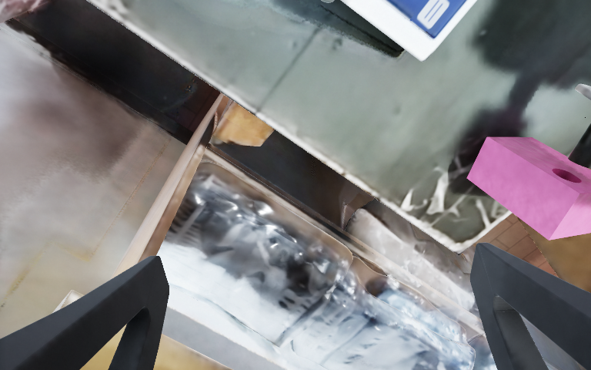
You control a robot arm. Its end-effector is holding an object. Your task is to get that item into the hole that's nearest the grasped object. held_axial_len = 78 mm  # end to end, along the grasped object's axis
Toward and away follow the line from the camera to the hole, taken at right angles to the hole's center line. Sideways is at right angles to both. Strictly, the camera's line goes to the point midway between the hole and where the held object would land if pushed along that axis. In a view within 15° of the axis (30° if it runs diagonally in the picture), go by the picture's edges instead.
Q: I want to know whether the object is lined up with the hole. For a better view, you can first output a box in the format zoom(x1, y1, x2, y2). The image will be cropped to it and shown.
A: zoom(491, 130, 591, 230)
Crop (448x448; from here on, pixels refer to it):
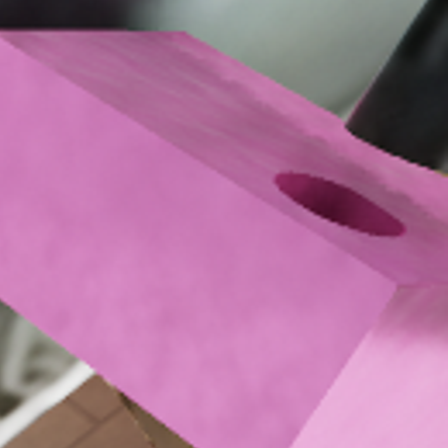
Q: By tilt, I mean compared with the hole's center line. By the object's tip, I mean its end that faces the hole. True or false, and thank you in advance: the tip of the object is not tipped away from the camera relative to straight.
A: True
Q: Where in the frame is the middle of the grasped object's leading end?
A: (401, 150)
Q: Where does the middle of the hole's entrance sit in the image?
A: (339, 203)
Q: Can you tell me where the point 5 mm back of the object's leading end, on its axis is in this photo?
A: (421, 120)
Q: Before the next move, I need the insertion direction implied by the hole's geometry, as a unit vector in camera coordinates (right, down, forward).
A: [-0.20, 0.84, 0.51]
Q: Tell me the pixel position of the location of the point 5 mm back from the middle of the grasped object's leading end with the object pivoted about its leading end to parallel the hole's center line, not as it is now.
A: (420, 120)
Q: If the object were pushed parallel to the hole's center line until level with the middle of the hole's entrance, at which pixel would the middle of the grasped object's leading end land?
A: (361, 212)
